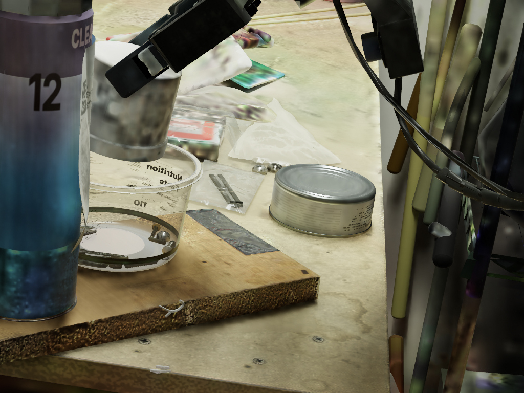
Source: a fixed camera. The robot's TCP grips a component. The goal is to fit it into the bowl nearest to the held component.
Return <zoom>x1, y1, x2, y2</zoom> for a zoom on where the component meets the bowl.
<zoom>0, 20, 310, 330</zoom>
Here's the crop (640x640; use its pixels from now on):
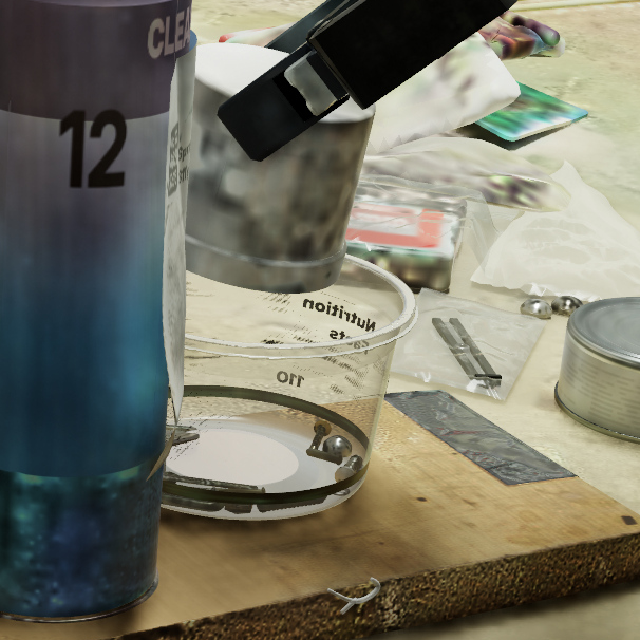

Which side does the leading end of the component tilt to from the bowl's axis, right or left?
Left

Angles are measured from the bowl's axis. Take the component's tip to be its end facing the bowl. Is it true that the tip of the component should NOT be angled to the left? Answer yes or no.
yes

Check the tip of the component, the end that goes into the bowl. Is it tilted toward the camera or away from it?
Away from it

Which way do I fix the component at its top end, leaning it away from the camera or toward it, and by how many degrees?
Away from the camera, 3.2°

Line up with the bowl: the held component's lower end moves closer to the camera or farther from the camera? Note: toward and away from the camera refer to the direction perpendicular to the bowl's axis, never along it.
Farther

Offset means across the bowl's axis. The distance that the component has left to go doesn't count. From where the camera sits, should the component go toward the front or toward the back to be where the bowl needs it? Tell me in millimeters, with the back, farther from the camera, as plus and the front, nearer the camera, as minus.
+10.2 mm

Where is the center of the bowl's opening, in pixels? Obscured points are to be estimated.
(245, 287)

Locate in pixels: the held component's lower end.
(236, 245)

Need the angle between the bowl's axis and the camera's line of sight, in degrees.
71.1°

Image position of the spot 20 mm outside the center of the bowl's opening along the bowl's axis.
(250, 230)

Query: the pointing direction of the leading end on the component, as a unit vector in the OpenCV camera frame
[-0.29, 0.88, 0.37]

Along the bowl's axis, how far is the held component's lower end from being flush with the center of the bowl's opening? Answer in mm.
17.5 mm

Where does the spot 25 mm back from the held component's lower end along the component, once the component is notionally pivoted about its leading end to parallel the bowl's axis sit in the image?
(243, 173)

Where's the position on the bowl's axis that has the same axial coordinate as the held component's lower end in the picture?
(249, 237)

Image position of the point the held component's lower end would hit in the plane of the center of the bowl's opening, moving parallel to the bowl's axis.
(231, 295)
